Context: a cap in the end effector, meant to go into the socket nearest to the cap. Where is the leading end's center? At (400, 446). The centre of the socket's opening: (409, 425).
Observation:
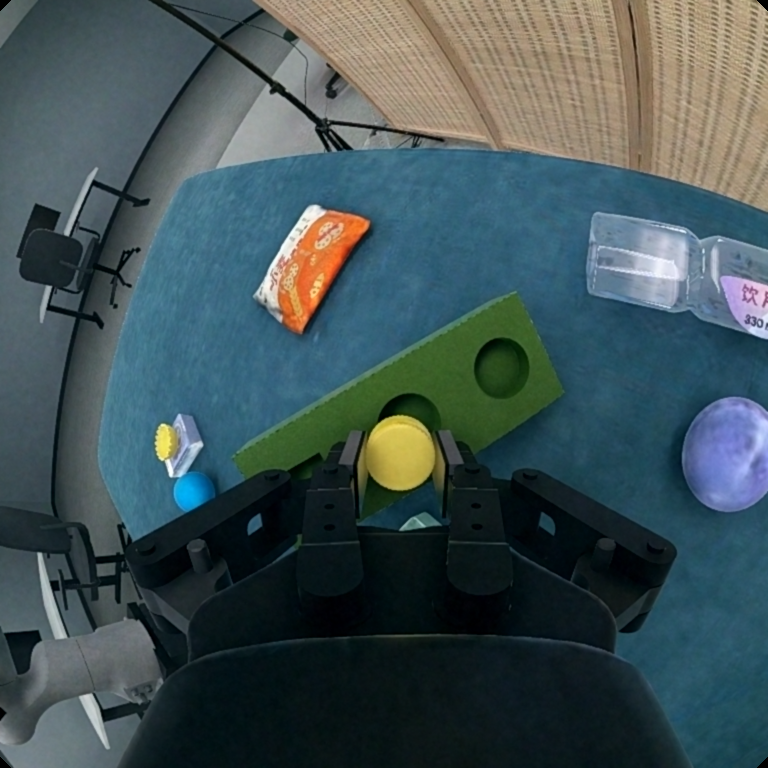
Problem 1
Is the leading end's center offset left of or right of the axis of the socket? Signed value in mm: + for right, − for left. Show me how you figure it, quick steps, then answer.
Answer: Leading end at (400, 446), socket at (409, 425)
Gap along the axis ≈ 5.1 mm
Pushed straight in, it lands at (398, 444)
Its miss has a component of 11.0 px left
Scale that way ≈ 2.07 px/mm
Offset = 11.0 / 2.07 = 5.3 mm
Answer: -5.3

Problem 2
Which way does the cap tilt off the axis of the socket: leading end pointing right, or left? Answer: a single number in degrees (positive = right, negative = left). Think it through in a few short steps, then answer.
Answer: Leading end at (400, 446)
10 mm back along its center line: (400, 452)
If it were straight, that would be at (403, 452)
The difference has a component of 3.3 px left
At about 2.26 px/mm, that's 3.3 / 2.26 = 1.5 mm
Its back end leans asin(1.5 / 10) = 9° that way, so its leading end points right
Answer: 9

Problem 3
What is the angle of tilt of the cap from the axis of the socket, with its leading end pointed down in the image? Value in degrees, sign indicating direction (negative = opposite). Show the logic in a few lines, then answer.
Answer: Leading end at (400, 446)
10 mm back along its center line: (400, 452)
If it were straight, that would be at (403, 452)
The difference has a component of 0.2 px up in the image
At about 2.19 px/mm, that's 0.2 / 2.19 = 0.1 mm
Its back end leans asin(0.1 / 10) = 1° that way, so its leading end points down in the image
Answer: 1

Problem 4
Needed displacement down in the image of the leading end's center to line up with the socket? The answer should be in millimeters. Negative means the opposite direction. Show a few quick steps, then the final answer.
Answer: Leading end at (400, 446), socket at (409, 425)
Gap along the axis ≈ 5.1 mm
Pushed straight in, it lands at (398, 444)
Its miss has a component of 18.5 px down in the image
Scale that way ≈ 2.04 px/mm
Offset = 18.5 / 2.04 = 9.1 mm
Answer: -9.1

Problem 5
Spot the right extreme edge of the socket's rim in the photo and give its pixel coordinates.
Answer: (441, 424)

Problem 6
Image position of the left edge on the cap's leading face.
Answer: (367, 446)

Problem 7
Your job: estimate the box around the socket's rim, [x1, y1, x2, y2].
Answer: [377, 393, 441, 456]

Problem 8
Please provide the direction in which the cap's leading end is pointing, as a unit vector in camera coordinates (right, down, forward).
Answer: [0.04, -0.07, 1.00]
